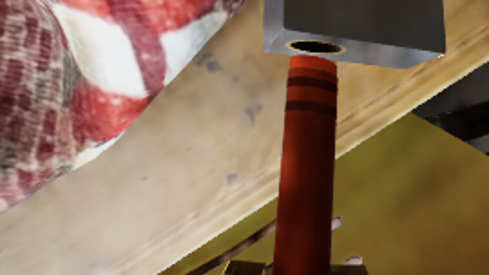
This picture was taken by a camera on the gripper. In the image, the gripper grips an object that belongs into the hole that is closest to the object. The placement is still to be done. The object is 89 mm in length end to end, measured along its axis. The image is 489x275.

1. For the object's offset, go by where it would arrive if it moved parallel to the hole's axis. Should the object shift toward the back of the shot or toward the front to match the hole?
Toward the back

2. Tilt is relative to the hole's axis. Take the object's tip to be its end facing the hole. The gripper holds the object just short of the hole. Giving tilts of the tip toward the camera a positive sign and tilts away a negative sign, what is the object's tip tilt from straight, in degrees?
-5°

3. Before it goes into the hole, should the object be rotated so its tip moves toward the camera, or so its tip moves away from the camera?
It should be rotated so its tip moves toward the camera.

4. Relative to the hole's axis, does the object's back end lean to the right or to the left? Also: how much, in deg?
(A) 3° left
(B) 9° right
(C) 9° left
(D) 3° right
A

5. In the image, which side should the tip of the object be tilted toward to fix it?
Left

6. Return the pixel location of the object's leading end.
[314, 61]

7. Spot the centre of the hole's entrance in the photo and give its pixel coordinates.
[316, 47]

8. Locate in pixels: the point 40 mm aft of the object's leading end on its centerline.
[303, 250]

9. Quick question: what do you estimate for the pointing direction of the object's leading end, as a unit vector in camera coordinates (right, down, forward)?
[0.04, -0.96, 0.27]

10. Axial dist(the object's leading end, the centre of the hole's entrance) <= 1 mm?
No

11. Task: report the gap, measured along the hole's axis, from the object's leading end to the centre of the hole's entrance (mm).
4 mm

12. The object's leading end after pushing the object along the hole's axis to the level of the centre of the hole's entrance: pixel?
[314, 43]

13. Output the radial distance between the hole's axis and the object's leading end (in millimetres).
3 mm
